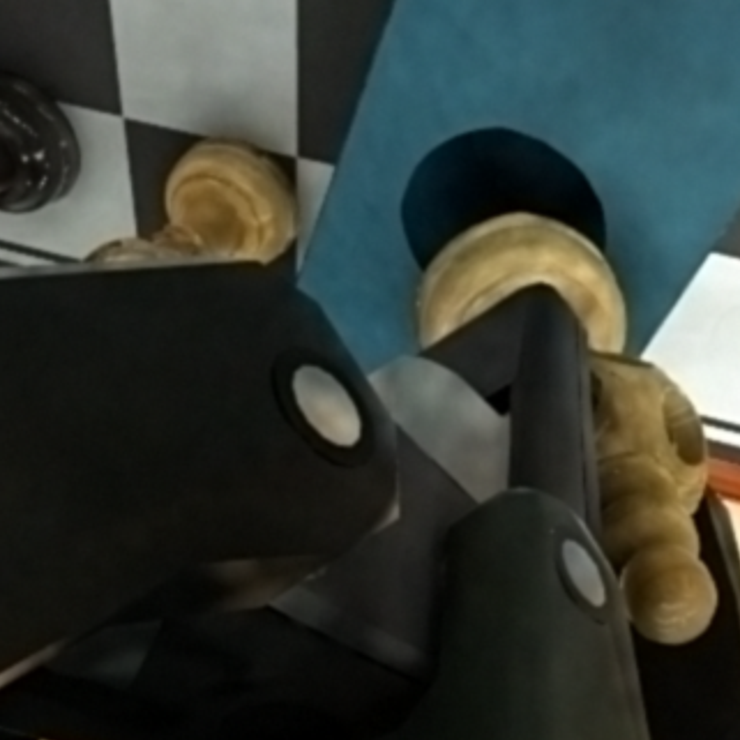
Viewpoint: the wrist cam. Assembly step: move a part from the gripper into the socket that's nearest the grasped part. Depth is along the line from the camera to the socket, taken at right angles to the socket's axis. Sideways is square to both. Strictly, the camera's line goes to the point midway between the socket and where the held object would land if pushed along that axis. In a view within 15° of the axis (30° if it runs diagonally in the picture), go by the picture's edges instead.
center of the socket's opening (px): (501, 229)
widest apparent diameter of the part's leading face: 206 px
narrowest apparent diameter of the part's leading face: 188 px
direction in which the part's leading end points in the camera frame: [-0.18, -0.37, 0.91]
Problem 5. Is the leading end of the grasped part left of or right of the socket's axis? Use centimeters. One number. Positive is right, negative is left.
+0.69
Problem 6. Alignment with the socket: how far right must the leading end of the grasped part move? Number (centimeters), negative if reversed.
-0.69
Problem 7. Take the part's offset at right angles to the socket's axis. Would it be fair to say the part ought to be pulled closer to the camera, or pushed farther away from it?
pulled
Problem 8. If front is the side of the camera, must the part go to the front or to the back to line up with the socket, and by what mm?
To the front, 6.5 mm.
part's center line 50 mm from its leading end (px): (613, 494)
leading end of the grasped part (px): (515, 313)
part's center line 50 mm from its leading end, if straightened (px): (395, 580)
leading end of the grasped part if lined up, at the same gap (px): (487, 254)
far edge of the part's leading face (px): (481, 404)
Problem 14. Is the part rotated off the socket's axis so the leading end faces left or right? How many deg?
left, 16°
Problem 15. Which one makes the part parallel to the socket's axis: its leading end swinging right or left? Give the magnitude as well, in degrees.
right, 16°
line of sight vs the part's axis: 22°
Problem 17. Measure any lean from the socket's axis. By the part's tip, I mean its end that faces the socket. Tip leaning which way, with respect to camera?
Away from the camera.
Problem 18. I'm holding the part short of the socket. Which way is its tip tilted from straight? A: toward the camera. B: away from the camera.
B
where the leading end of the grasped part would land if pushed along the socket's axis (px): (527, 285)
